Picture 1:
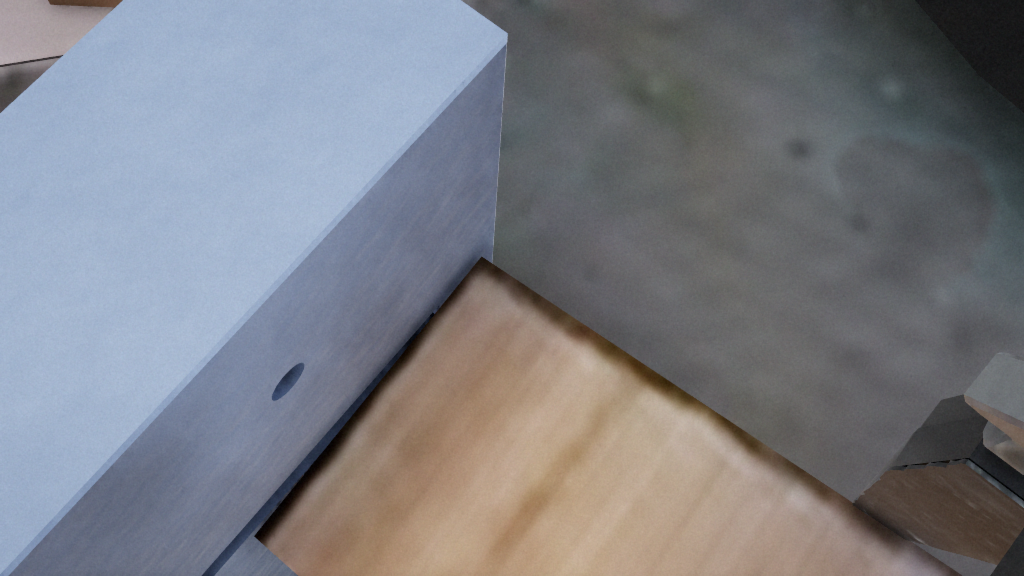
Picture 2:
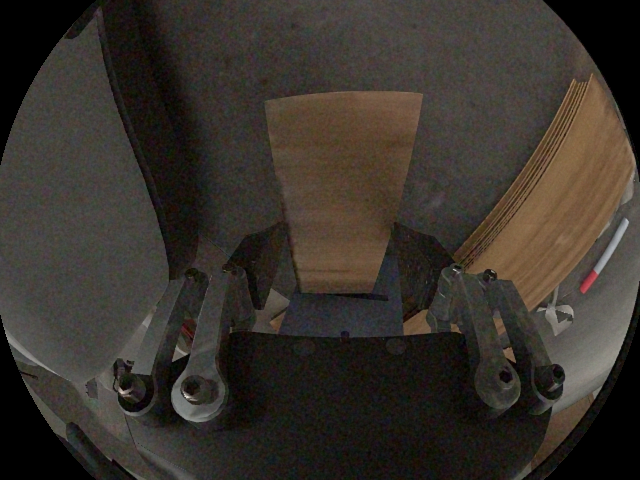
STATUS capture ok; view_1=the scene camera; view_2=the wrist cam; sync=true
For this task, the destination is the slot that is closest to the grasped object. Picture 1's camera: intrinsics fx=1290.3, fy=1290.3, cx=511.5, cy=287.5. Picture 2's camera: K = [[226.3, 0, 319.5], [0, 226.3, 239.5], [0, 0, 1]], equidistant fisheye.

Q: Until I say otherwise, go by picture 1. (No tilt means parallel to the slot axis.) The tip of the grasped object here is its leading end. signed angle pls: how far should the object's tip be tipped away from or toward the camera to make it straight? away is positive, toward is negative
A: -14°
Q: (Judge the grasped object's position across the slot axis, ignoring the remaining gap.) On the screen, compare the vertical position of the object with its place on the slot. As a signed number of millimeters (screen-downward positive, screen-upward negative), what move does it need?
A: +13 mm
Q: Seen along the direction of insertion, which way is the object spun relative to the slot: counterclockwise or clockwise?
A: It's spun counterclockwise.
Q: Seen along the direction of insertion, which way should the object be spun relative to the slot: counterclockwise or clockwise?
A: It should be spun clockwise.
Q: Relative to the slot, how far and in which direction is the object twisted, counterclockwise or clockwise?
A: It's twisted 9° counterclockwise.
